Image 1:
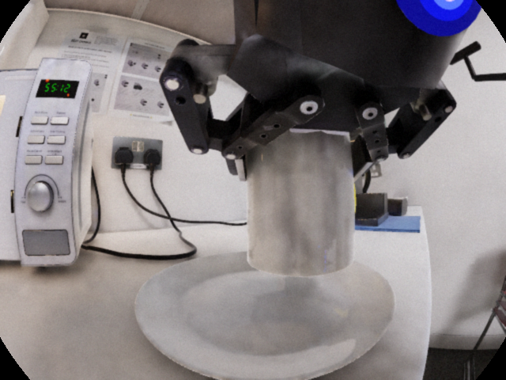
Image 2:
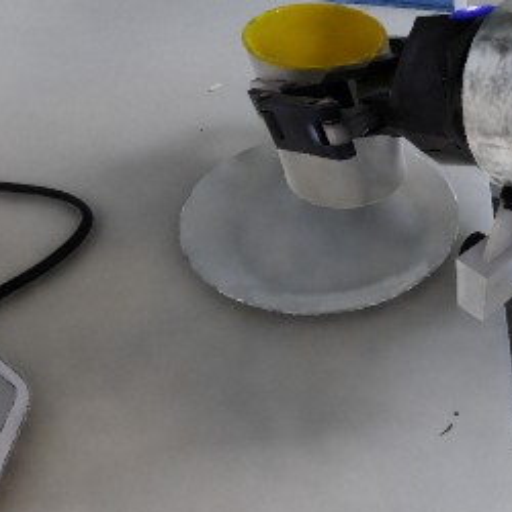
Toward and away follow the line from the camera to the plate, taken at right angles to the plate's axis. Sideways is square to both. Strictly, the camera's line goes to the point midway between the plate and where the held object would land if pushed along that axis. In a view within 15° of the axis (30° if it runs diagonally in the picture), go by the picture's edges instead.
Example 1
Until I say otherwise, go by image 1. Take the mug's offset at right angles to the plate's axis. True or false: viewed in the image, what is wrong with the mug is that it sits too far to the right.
True

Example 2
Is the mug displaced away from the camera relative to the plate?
Yes

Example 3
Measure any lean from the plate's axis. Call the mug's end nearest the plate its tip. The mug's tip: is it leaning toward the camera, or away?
toward

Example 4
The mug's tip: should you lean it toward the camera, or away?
away
